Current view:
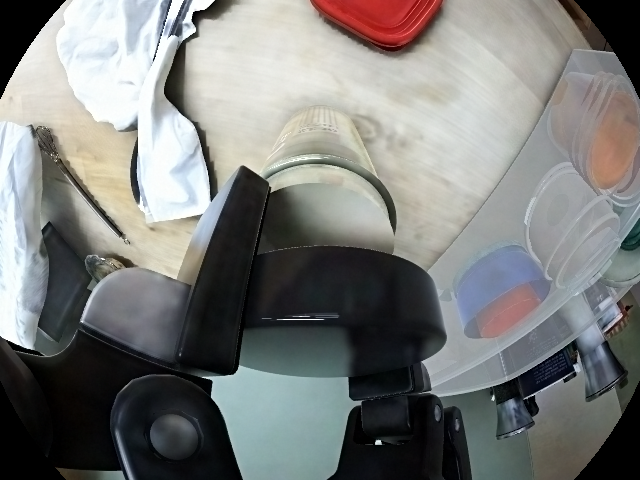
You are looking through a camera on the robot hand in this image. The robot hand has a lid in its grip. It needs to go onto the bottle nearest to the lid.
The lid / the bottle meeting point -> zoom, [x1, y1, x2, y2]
[120, 110, 430, 420]
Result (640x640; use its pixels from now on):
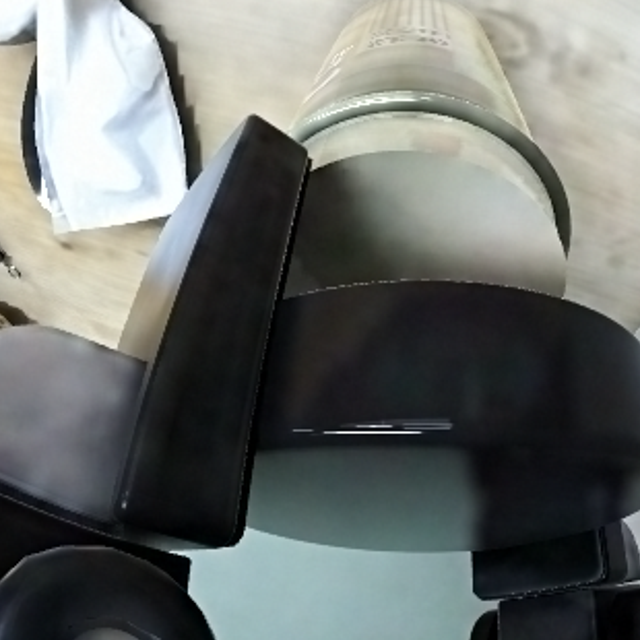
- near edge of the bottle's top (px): x=403, y=149
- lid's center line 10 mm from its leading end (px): x=423, y=509
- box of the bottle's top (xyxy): [241, 149, 564, 390]
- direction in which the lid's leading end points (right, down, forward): [0.01, -0.76, 0.65]
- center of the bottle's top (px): x=403, y=297
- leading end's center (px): x=423, y=420
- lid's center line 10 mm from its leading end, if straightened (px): x=423, y=505
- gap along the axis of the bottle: 19.8 mm

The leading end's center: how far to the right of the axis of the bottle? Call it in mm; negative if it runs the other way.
+2.7

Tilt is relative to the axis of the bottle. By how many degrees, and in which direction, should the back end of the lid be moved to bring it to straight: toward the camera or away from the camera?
8.2°, toward the camera

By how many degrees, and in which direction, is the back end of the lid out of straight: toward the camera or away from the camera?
8.2°, away from the camera
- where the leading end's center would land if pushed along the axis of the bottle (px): x=423, y=294
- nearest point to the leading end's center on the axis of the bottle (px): x=399, y=423
